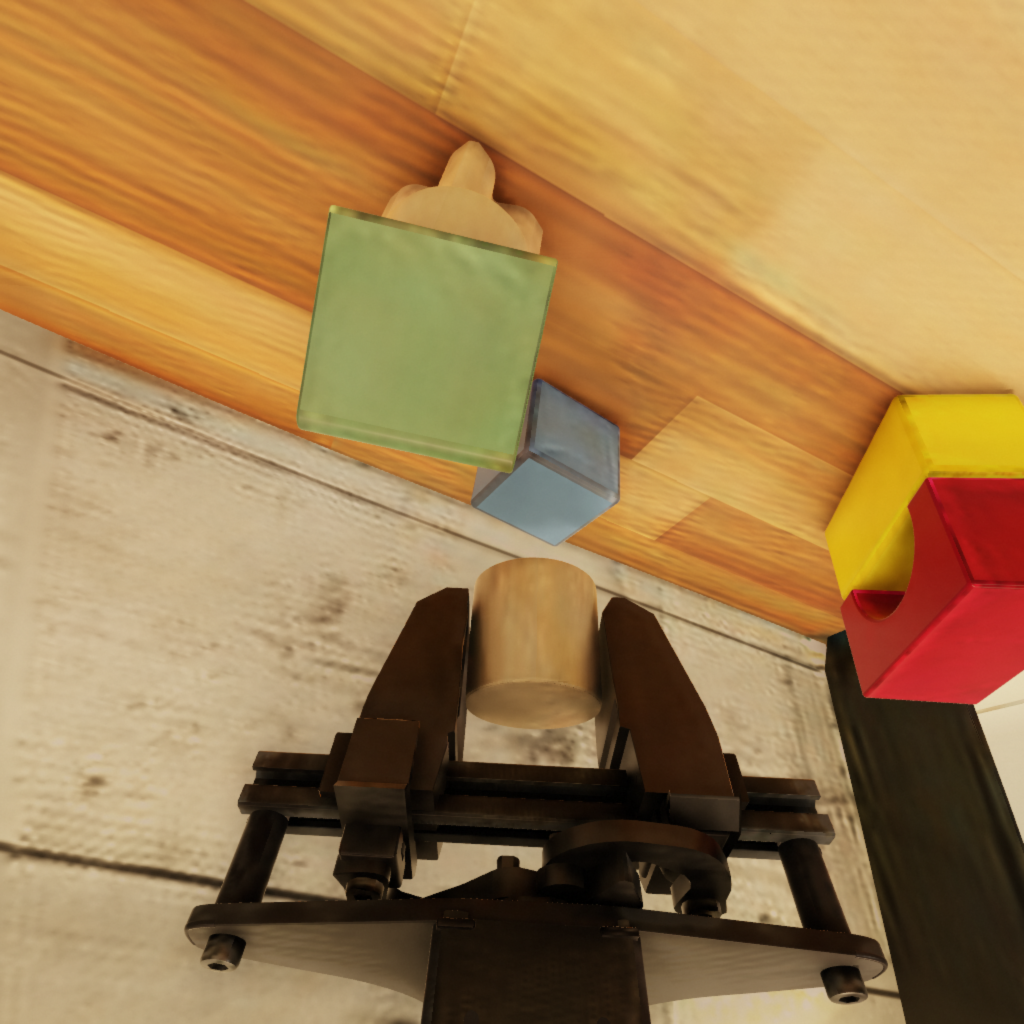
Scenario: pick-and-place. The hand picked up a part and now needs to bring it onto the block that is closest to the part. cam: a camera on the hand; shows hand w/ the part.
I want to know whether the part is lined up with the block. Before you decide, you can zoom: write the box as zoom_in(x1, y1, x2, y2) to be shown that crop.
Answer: zoom_in(340, 370, 710, 740)
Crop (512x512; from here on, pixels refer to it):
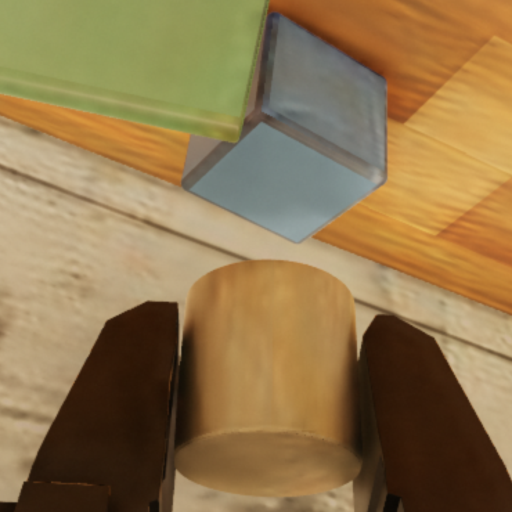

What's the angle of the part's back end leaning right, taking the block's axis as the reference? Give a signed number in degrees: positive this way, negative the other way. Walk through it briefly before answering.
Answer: Leading end at [269, 303]
20 mm back along its center line: [267, 413]
If it were straight, that would be at [259, 412]
The difference has a component of 8.8 px right
At about 6.29 px/mm, that's 8.8 / 6.29 = 1.4 mm
Its back end leans asin(1.4 / 20) = 4° that way, so its leading end points left
Final answer: 4

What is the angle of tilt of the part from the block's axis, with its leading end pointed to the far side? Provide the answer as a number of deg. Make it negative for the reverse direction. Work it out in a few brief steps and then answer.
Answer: Leading end at [269, 303]
20 mm back along its center line: [267, 413]
If it were straight, that would be at [259, 412]
The difference has a component of 0.2 px to the far side
At about 2.56 px/mm, that's 0.2 / 2.56 = 0.1 mm
Its back end leans asin(0.1 / 20) = 0° that way
Final answer: 0

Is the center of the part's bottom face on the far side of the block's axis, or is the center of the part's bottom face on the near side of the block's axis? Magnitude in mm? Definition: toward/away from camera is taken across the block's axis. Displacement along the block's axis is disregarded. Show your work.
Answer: Leading end at [269, 303], block at [280, 186]
Gap along the axis ≈ 25.8 mm
Pushed straight on, it lands at [281, 189]
Its miss has a component of 2.0 px to the far side
Scale that way ≈ 3.24 px/mm
Offset = 2.0 / 3.24 = 0.6 mm
Final answer: 0.6 mm to the far side

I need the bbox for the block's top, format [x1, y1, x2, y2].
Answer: [177, 111, 390, 248]

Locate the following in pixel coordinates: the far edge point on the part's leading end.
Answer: [265, 343]

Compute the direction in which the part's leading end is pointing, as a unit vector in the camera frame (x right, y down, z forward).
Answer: [0.04, -0.79, 0.61]
